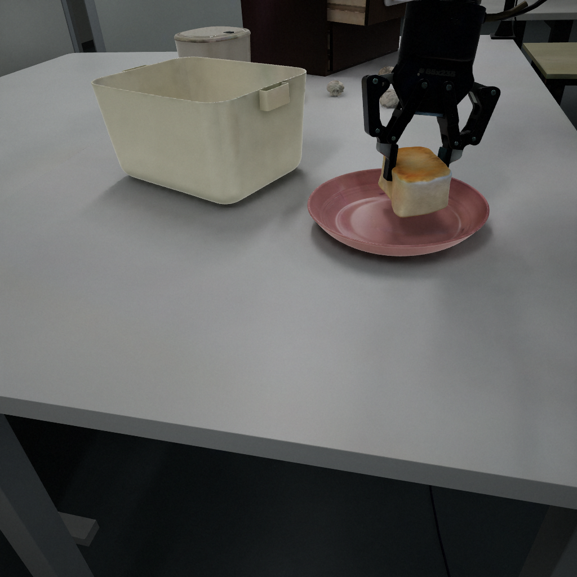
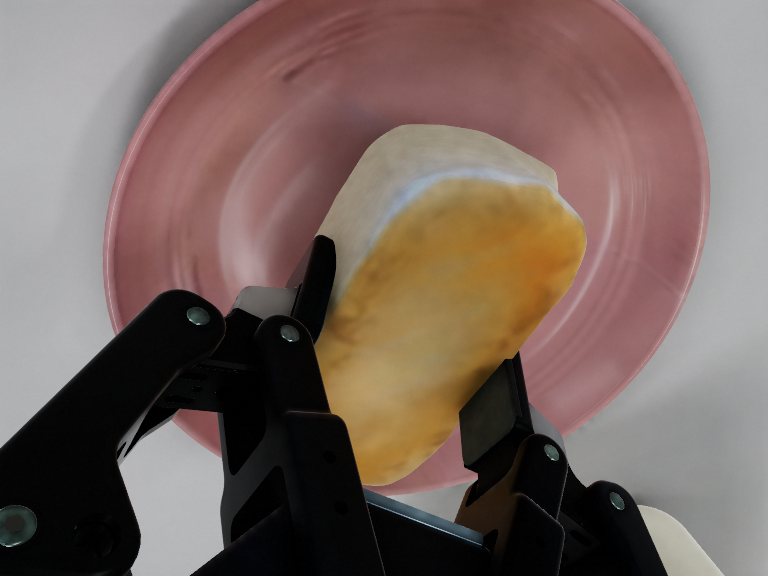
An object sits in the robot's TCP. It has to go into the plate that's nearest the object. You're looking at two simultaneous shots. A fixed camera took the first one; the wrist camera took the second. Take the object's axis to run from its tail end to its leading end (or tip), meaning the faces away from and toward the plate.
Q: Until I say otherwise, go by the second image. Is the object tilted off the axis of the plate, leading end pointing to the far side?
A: no
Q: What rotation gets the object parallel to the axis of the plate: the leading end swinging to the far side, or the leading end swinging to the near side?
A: far side
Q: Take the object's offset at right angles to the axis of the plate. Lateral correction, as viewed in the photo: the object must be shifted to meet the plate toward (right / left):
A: Right
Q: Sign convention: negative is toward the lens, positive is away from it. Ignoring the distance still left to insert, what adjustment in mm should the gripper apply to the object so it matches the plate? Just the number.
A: 14.0
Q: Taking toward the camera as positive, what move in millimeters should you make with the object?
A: -14.0 mm
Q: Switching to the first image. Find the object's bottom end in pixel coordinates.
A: (411, 195)
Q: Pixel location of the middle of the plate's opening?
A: (395, 201)
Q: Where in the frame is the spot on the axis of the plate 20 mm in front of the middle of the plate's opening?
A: (397, 184)
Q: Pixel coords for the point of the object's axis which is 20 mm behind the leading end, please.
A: (412, 178)
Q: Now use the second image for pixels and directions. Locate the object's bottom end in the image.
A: (388, 280)
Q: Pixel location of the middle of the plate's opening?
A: (427, 290)
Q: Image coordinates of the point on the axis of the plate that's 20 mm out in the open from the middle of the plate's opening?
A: (443, 325)
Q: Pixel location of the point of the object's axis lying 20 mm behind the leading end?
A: (403, 319)
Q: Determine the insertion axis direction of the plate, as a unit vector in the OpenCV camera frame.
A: [-0.18, -0.52, 0.84]
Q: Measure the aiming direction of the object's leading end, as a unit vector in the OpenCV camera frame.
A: [-0.22, -0.57, 0.79]
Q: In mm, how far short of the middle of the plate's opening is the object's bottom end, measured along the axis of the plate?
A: 6.6 mm
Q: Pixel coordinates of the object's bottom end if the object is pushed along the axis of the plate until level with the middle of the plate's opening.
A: (384, 269)
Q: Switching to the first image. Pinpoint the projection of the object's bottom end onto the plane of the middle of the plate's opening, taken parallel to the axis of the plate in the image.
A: (411, 200)
